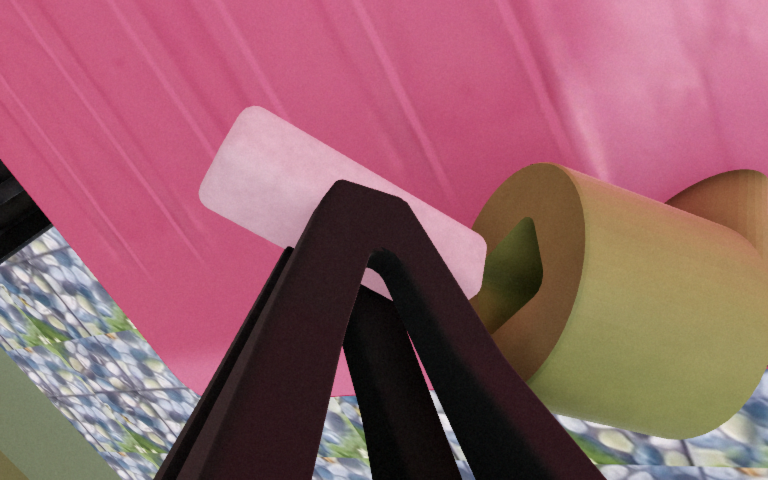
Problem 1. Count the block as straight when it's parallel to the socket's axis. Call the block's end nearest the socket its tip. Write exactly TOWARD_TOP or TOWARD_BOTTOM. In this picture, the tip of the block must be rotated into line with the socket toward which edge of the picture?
TOWARD_TOP
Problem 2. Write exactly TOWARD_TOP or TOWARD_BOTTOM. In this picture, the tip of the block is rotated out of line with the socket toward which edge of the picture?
TOWARD_BOTTOM
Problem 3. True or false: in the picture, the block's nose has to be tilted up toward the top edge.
True
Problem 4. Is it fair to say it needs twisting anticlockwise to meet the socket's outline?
Yes
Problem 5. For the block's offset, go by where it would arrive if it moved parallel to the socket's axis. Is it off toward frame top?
No
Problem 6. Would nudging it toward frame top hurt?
No
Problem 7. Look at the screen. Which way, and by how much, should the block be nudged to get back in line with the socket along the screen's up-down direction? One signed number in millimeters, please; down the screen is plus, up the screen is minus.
-4.1 mm
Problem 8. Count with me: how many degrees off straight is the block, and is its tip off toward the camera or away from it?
3 degrees, toward the camera.
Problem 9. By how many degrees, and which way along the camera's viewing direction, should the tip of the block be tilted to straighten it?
3° away from the camera
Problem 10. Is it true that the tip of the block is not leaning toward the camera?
No
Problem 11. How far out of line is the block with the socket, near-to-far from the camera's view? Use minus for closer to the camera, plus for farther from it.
-6.9 mm
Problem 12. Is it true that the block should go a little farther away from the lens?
Yes
